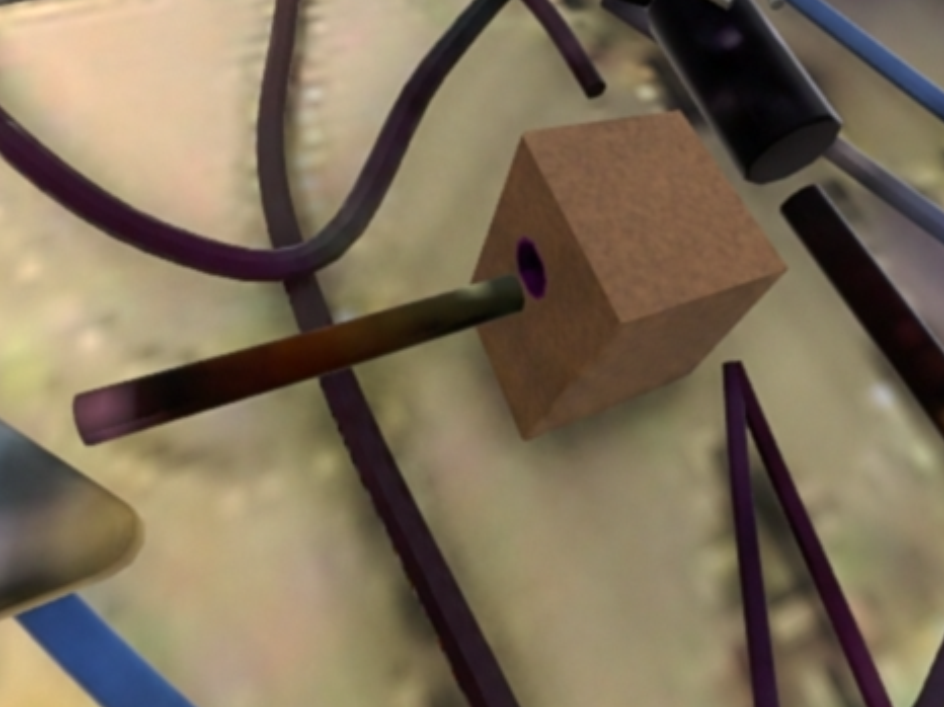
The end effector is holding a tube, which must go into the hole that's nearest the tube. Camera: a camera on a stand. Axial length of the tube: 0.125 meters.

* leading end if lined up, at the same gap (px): (496, 277)
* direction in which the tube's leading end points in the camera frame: [0.86, -0.21, 0.47]
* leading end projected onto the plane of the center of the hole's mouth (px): (552, 282)
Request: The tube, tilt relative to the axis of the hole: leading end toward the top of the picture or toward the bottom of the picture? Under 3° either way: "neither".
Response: neither
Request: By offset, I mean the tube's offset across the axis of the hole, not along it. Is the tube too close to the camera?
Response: Yes.
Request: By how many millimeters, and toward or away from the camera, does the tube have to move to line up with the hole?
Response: 6 mm away from the camera.
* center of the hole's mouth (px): (530, 268)
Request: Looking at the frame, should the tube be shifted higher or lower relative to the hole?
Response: Higher
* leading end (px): (516, 292)
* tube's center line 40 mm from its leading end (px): (151, 390)
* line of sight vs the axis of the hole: 66°
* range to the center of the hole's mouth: 8.6 cm
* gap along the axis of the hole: 5 mm
